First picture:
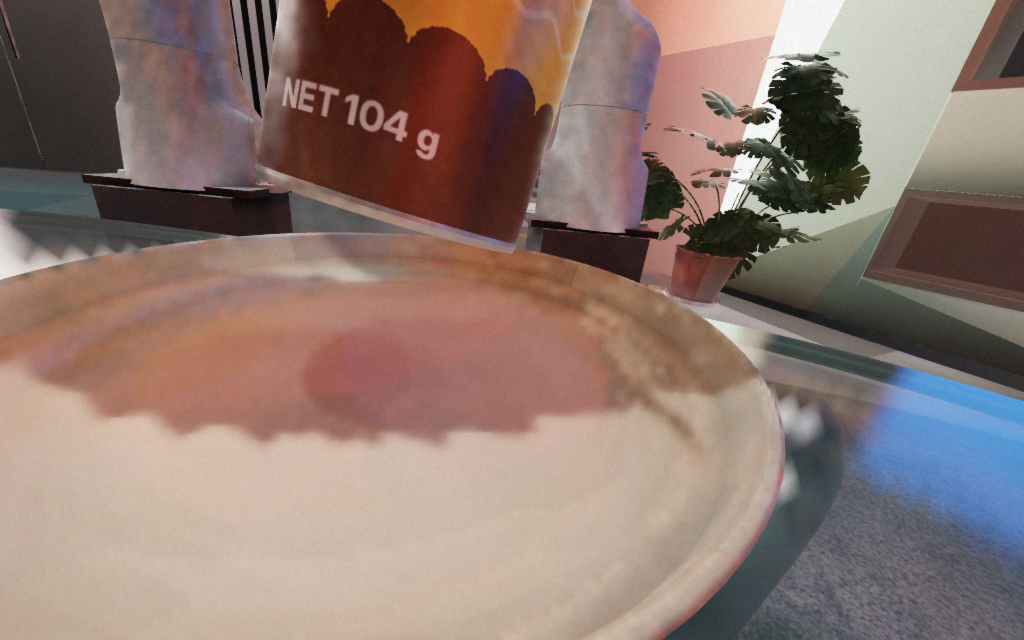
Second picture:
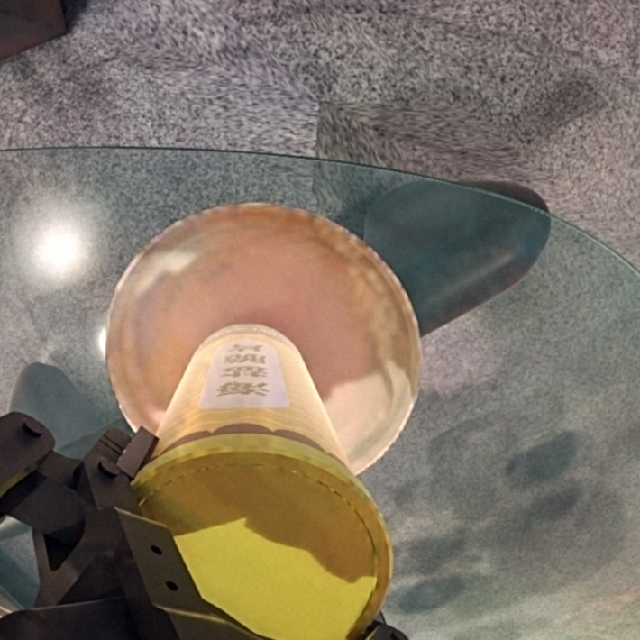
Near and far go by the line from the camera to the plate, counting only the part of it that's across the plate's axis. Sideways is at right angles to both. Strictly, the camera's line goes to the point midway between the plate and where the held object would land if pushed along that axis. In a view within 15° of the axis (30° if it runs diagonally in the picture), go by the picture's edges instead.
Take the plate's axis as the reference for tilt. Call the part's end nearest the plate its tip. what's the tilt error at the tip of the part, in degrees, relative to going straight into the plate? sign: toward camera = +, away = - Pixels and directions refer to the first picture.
+5°
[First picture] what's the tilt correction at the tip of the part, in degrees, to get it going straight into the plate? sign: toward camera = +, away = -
-5°
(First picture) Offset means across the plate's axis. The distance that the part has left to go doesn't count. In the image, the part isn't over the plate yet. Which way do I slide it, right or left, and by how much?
Right, 1.6 mm
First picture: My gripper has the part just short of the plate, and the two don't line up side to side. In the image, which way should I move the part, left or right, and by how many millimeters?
Right, 1.6 mm
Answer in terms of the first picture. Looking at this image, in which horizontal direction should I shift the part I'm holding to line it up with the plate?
To the right.
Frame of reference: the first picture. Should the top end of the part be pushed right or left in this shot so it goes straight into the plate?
Left.
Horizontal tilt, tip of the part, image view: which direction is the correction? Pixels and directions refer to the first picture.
Right
